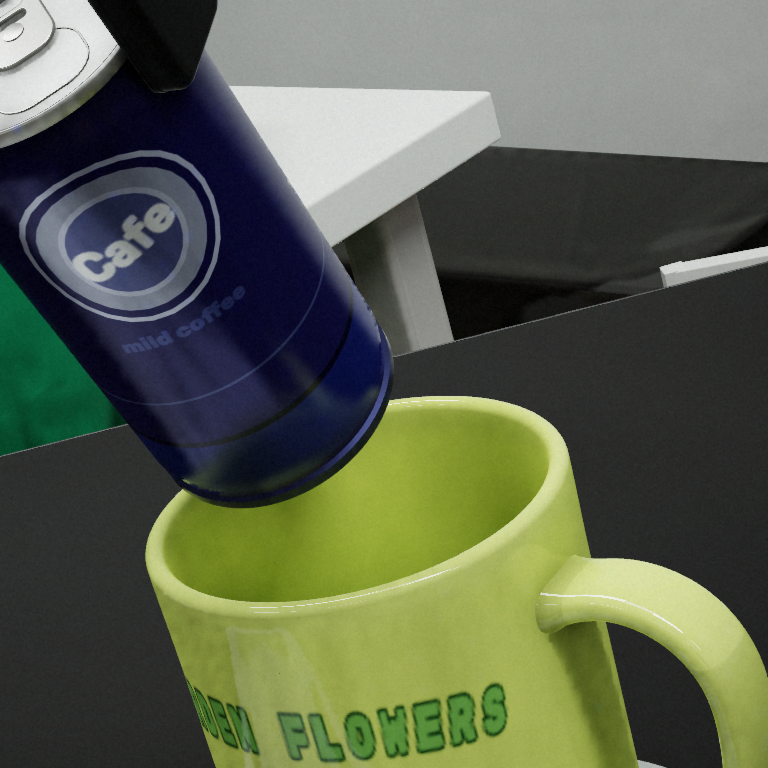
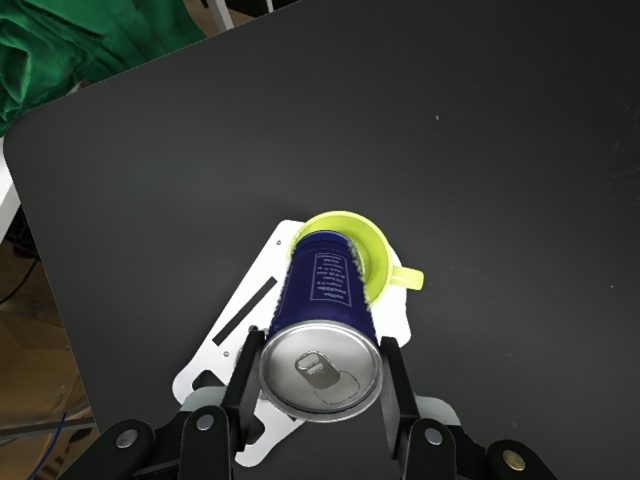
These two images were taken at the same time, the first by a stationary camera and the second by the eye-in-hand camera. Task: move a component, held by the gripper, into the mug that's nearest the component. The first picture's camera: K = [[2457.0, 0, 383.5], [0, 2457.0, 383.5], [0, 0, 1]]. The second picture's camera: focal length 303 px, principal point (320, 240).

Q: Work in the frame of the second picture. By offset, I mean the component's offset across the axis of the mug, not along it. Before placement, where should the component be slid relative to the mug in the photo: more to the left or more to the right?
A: It should be slid more to the right.

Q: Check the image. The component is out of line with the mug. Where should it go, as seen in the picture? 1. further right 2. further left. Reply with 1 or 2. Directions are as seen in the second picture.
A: 1

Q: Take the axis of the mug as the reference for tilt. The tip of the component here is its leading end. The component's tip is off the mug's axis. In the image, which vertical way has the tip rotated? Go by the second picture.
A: Up
